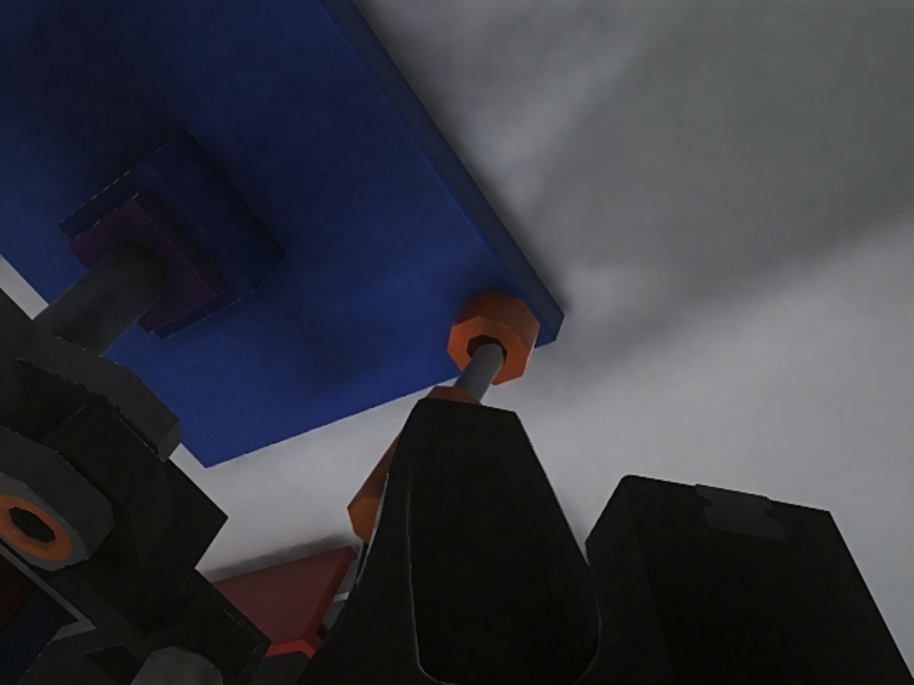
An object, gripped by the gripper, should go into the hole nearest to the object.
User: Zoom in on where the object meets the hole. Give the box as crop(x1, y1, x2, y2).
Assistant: crop(400, 280, 570, 450)
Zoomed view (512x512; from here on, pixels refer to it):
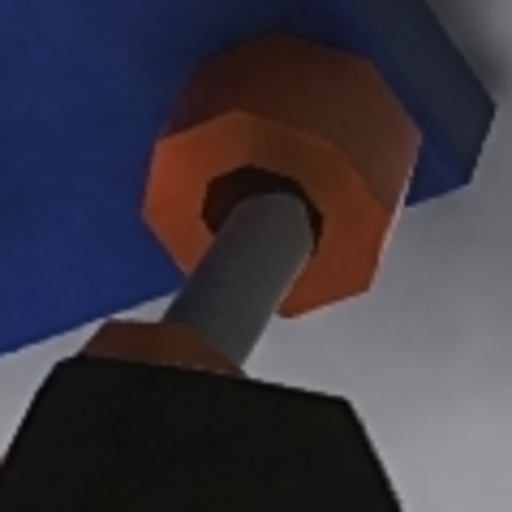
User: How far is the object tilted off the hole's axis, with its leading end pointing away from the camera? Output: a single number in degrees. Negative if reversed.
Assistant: 6
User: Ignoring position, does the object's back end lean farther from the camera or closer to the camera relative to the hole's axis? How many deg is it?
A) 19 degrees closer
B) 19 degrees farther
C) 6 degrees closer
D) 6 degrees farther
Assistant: C
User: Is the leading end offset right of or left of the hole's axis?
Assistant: Right
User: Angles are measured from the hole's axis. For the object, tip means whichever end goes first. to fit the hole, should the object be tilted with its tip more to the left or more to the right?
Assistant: left
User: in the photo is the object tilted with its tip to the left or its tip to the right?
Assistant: right
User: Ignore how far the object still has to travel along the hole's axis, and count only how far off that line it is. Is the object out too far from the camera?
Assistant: No
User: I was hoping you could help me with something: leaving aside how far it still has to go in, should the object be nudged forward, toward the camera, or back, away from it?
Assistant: back
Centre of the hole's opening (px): [262, 217]
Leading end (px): [286, 209]
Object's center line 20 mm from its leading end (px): [202, 341]
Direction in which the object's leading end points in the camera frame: [0.34, -0.48, 0.81]
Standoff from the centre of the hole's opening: 0.0028 m
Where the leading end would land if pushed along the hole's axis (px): [295, 188]
